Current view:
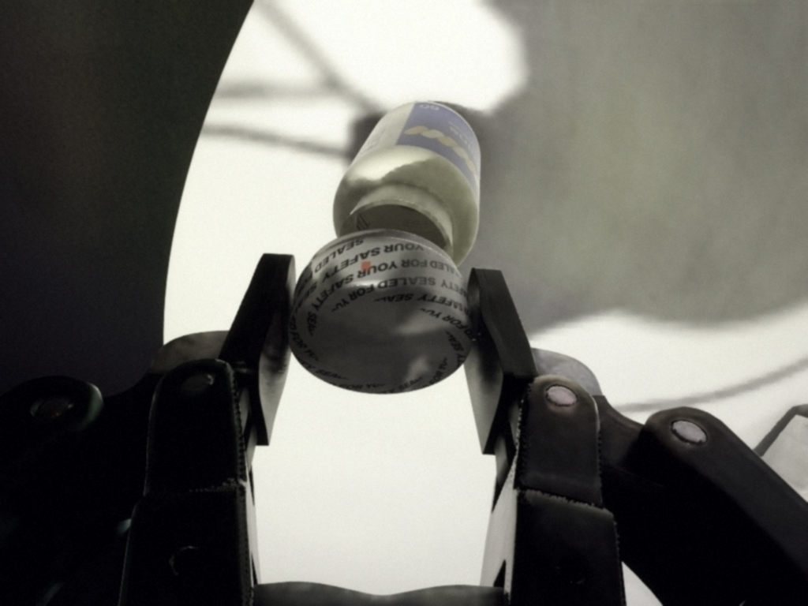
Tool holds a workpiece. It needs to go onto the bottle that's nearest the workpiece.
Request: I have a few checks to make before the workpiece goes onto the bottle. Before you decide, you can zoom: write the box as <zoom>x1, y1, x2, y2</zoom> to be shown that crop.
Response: <zoom>240, 80, 560, 400</zoom>
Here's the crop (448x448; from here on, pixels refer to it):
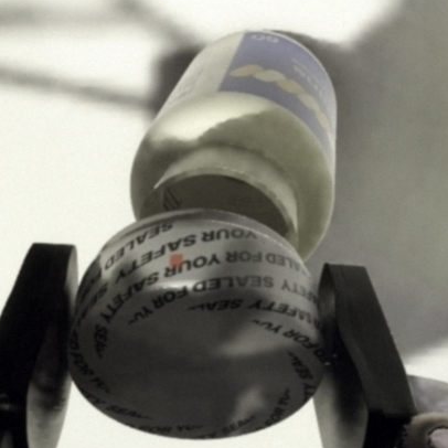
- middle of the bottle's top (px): (215, 244)
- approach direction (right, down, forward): [0.13, -0.56, 0.82]
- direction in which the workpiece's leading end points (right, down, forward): [0.00, -0.75, 0.66]

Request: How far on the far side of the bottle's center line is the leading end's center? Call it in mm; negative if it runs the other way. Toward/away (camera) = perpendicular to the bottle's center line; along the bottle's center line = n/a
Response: -4.1
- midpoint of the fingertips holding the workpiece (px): (199, 295)

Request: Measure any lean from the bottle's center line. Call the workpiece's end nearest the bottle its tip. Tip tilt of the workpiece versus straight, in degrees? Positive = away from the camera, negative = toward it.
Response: -11.7°

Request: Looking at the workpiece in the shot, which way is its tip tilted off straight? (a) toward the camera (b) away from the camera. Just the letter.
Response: a
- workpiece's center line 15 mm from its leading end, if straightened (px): (183, 344)
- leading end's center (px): (199, 291)
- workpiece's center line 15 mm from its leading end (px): (196, 361)

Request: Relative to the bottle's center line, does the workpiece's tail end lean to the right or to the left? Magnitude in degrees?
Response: right, 10.7 deg

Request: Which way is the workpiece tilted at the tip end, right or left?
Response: Left
